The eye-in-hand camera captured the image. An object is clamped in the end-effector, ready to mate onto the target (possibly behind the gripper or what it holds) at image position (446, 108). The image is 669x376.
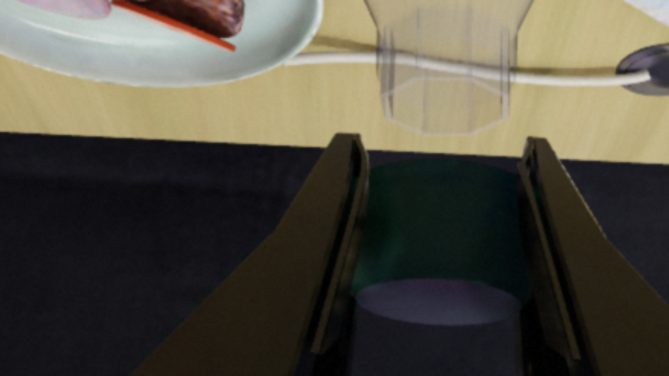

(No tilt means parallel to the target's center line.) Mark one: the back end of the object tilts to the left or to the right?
left
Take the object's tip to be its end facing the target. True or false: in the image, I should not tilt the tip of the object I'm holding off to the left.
False
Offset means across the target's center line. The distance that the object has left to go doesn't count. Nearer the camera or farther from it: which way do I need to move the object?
Farther from it.
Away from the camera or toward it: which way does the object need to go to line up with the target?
away
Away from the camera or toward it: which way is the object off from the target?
toward
